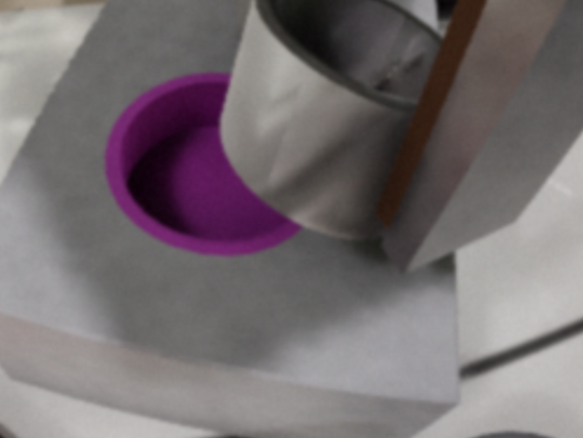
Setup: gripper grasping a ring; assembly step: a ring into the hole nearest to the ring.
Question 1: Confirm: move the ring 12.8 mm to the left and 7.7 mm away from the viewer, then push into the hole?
No. Swing the ring's top 8° to the left and 10° toward the viewer, pivoting on its leading end. Then make that move, and slide it straight in.
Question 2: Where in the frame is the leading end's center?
[320, 155]
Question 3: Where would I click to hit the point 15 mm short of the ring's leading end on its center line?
[370, 51]
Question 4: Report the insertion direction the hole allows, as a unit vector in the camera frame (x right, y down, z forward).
[-0.22, 0.67, 0.71]
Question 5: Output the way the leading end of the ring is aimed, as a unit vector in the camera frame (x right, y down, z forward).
[-0.36, 0.75, 0.56]
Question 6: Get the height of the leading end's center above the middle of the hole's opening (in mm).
12.6 mm
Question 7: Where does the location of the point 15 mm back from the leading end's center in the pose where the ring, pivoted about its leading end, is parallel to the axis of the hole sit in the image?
[351, 59]
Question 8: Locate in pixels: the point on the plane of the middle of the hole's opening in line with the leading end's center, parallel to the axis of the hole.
[301, 214]
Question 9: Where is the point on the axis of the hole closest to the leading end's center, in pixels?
[227, 89]
